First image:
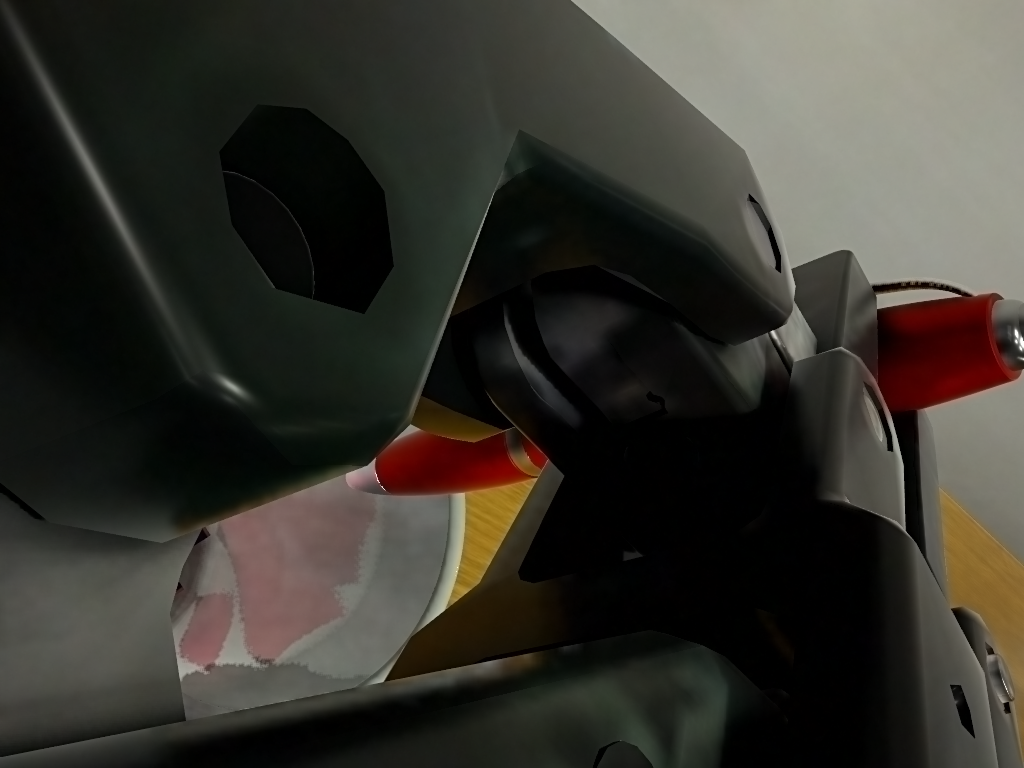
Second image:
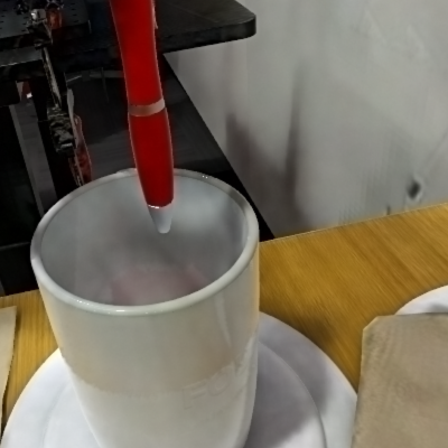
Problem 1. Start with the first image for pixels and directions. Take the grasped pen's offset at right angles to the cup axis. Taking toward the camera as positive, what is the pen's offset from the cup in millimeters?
-12.0 mm
